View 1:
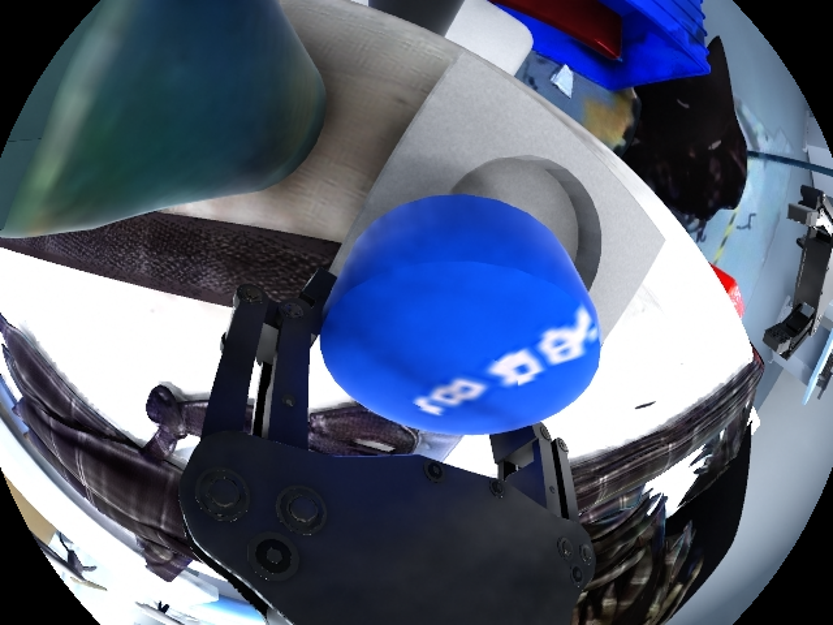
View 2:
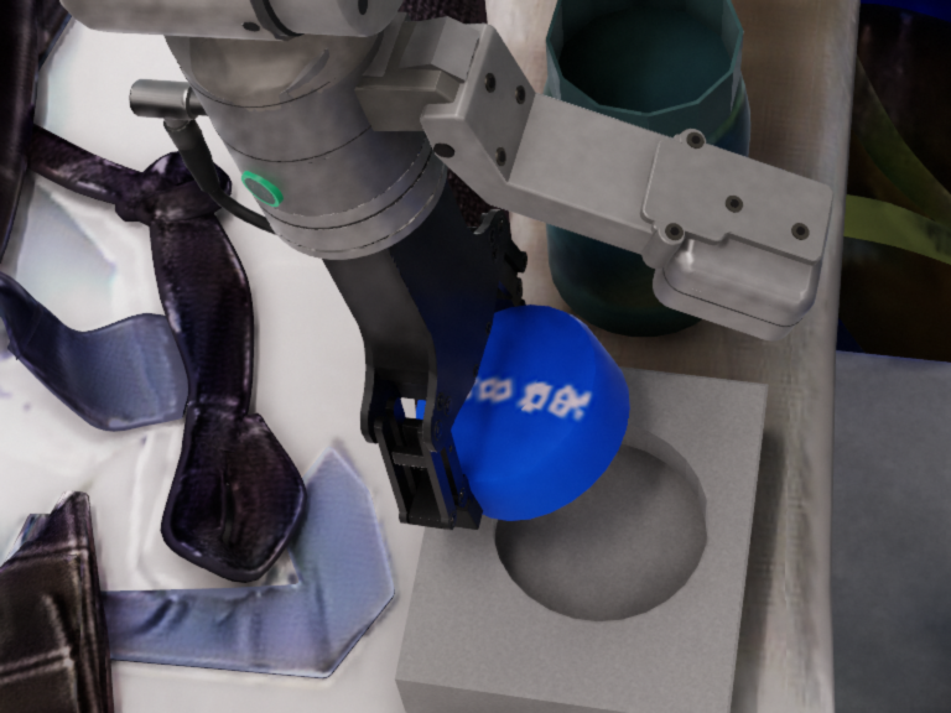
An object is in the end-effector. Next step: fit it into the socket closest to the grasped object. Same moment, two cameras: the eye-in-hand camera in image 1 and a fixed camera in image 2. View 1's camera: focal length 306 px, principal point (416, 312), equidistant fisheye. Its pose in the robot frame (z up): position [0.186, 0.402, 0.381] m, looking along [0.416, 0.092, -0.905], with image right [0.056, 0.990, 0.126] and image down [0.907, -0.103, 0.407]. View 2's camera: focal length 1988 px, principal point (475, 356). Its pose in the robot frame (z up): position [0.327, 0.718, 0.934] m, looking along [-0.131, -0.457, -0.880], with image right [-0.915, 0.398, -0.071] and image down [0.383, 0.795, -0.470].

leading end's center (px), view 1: (458, 305)
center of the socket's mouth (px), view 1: (525, 255)
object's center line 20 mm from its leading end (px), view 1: (456, 357)
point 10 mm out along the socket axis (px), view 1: (537, 262)
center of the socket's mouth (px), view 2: (600, 518)
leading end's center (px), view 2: (536, 428)
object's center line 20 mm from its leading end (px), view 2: (511, 400)
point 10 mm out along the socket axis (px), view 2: (599, 507)
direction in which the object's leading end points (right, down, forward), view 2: [0.47, 0.51, 0.72]
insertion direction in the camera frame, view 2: [0.07, 0.47, 0.88]
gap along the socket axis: 21 mm
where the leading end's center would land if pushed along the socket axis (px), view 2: (539, 453)
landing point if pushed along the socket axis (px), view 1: (444, 284)
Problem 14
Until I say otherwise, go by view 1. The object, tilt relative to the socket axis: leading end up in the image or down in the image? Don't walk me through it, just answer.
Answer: up
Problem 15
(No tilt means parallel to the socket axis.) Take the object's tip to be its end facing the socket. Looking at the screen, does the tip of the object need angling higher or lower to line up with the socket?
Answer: Lower
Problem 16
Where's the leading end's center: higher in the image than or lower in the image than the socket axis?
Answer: lower
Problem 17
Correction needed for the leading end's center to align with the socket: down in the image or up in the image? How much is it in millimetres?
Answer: 11 mm up
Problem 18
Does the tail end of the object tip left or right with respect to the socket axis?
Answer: left
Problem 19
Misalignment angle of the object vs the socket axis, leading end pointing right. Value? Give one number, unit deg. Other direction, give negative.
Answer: 14.2
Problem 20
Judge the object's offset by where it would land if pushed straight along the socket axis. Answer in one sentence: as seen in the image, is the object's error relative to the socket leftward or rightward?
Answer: Its error is leftward.
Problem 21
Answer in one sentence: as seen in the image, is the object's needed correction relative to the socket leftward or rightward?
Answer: Its needed correction is rightward.
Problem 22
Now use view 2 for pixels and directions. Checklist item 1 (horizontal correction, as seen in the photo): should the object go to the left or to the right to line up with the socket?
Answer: Right
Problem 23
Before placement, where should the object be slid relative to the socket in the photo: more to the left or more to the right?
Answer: It should be slid more to the right.
